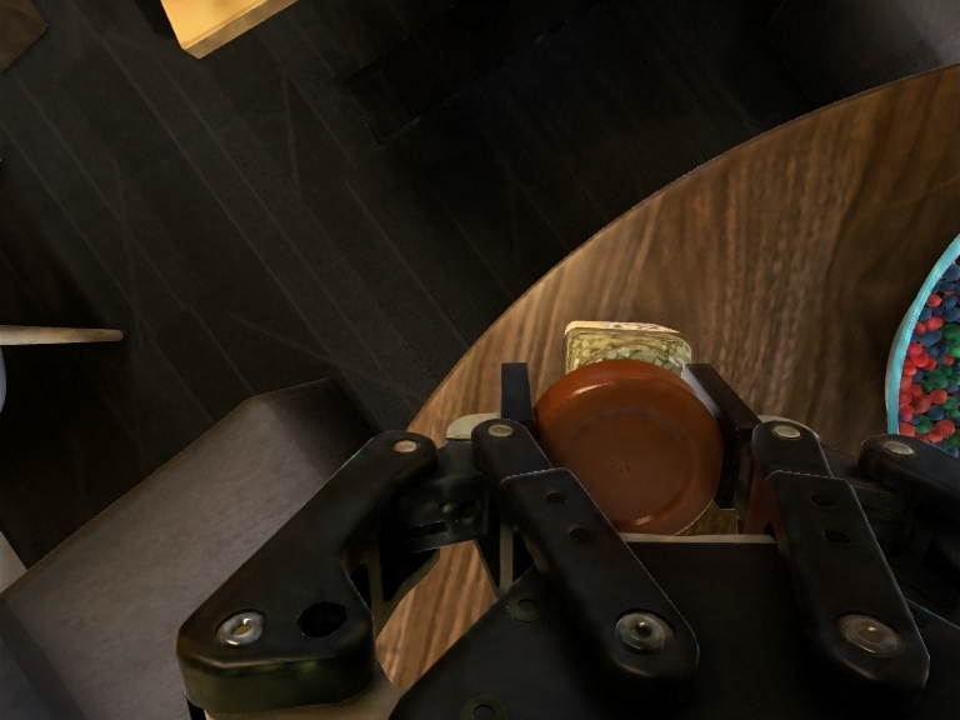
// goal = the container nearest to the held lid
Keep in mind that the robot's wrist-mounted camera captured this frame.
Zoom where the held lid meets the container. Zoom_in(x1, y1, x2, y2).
zoom_in(490, 250, 790, 550)
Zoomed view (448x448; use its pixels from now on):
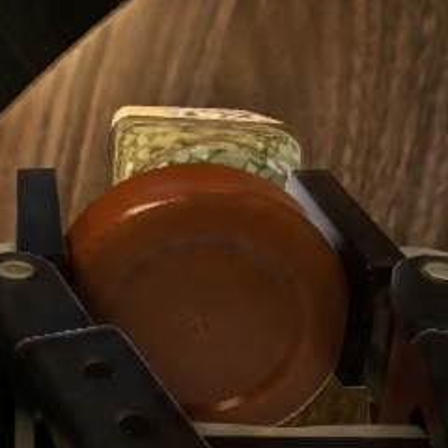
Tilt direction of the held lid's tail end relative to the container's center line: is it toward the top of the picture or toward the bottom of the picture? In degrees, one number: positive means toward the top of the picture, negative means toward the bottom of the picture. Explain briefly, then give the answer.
Leading end at (188, 291)
10 mm back along its center line: (199, 322)
If it were straight, that would be at (193, 307)
The difference has a component of 15.7 px toward the bottom of the picture
At about 6.49 px/mm, that's 15.7 / 6.49 = 2.4 mm
Its tail end leans asin(2.4 / 10) = 14° that way, so its leading end points toward the top of the picture
Answer: -14
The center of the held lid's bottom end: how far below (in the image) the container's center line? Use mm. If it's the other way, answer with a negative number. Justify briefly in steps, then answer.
Leading end at (188, 291), container at (213, 237)
Gap along the axis ≈ 28.6 mm
Pushed straight on, it lands at (176, 257)
Its miss has a component of 21.1 px toward the bottom of the picture
Scale that way ≈ 5.15 px/mm
Offset = 21.1 / 5.15 = 4.1 mm
Answer: +4.1
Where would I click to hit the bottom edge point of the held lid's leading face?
(179, 410)
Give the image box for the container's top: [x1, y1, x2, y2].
[117, 142, 314, 331]
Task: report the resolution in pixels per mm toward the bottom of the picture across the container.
5.2
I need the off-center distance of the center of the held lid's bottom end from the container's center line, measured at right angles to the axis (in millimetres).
7.9 mm
